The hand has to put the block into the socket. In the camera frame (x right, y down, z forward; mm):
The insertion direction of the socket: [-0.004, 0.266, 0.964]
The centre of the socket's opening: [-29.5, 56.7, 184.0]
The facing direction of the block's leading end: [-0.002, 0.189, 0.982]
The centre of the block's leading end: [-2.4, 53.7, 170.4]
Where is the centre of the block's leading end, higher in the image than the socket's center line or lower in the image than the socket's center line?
lower

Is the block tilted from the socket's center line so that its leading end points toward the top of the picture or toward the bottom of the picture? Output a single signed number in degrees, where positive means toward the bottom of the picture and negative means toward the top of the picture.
-5

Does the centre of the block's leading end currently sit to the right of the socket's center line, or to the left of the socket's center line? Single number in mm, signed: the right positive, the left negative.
+27
